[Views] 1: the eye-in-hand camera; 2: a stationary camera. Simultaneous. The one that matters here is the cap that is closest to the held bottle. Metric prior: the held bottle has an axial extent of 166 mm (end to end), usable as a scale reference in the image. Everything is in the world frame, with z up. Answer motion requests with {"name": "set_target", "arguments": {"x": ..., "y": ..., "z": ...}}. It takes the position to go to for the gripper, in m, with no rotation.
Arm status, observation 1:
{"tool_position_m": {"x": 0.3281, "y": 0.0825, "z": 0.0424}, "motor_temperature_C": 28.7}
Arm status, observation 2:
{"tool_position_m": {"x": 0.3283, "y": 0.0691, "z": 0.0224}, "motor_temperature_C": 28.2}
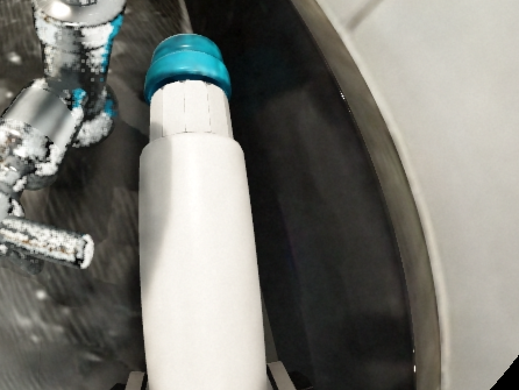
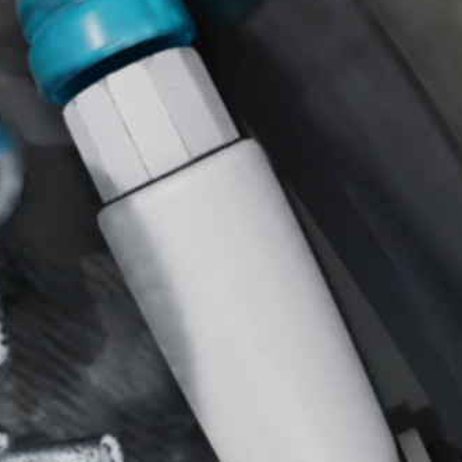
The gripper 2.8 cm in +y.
{"name": "set_target", "arguments": {"x": 0.3283, "y": 0.0971, "z": 0.0224}}
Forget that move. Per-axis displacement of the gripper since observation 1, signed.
{"x": 0.0002, "y": -0.0134, "z": -0.0200}
